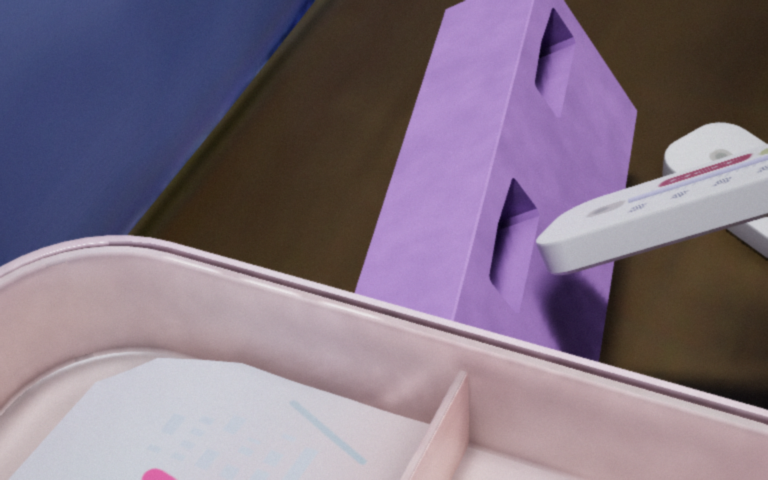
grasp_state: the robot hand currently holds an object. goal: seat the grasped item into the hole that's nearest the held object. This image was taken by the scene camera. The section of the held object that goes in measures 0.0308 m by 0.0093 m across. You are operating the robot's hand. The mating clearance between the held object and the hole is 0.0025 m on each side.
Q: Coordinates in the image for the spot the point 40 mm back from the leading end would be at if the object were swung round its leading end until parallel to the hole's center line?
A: (708, 192)

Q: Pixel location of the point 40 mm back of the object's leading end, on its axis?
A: (710, 196)

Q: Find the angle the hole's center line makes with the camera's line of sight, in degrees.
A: 63°

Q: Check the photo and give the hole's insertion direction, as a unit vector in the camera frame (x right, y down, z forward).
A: [-0.80, 0.29, 0.52]

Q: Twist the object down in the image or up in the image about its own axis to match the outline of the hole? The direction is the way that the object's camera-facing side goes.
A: Down

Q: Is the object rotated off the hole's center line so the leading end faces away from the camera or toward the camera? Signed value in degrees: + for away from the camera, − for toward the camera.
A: -1

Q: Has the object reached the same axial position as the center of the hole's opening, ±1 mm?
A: No

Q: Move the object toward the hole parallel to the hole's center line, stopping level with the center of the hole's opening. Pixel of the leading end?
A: (521, 254)

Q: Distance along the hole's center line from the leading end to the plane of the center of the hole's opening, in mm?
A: 8 mm

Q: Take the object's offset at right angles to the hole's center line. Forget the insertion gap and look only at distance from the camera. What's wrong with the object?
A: Too far from the camera.

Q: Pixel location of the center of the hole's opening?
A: (514, 242)

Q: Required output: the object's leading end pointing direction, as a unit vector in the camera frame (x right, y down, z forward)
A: [-0.82, 0.27, 0.51]
